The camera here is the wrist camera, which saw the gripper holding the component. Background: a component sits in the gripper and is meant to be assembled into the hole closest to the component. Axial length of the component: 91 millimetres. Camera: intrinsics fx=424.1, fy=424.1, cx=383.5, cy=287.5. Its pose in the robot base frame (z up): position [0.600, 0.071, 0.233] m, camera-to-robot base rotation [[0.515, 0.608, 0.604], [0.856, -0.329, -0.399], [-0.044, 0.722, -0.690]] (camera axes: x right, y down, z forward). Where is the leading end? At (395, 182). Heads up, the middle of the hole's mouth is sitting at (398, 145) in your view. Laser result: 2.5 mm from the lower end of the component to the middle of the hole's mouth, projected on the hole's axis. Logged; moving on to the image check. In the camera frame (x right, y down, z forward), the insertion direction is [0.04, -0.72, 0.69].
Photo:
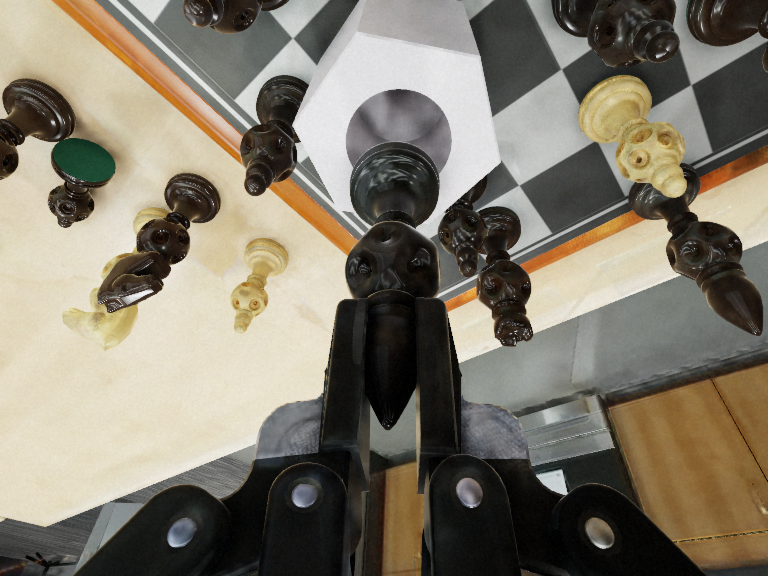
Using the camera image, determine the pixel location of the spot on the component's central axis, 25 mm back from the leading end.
(394, 226)
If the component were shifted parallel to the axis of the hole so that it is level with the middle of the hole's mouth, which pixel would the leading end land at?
(395, 178)
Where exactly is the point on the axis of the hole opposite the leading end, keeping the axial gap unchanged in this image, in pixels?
(398, 148)
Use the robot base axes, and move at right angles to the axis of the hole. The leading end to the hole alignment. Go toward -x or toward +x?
-x
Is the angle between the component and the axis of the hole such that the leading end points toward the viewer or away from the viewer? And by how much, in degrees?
away, 1 deg
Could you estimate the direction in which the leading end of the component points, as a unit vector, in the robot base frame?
[0.00, -0.02, -1.00]
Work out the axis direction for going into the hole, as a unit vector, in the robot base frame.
[0.00, 0.00, -1.00]
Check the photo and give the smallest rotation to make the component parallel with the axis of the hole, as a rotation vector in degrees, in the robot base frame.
[1, 0, 0]
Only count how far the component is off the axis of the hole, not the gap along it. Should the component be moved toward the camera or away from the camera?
toward the camera
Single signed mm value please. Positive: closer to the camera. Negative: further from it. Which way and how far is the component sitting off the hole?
-12.9
